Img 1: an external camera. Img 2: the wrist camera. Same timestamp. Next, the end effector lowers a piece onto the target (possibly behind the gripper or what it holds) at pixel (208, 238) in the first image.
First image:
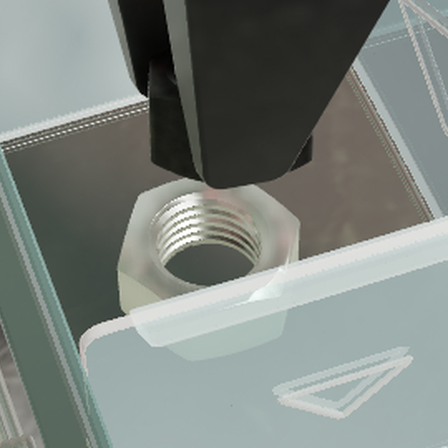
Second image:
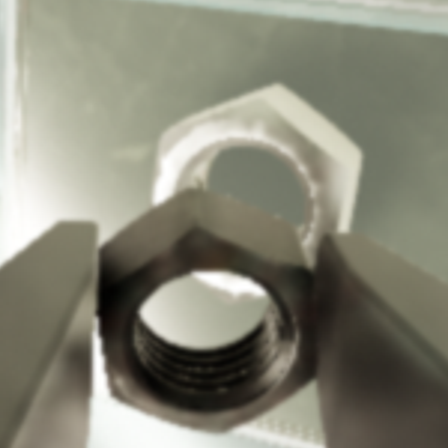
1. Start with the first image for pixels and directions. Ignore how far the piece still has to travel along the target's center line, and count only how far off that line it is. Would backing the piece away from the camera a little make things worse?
Yes
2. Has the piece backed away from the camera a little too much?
Yes
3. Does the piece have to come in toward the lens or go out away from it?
in
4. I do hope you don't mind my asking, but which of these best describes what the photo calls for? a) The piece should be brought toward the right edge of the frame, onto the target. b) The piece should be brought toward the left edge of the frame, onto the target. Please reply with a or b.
b
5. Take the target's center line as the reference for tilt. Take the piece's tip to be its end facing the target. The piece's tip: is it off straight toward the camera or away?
Toward, by 22°.
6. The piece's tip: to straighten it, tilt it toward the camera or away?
Away, by 22°.
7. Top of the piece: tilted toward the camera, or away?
Away
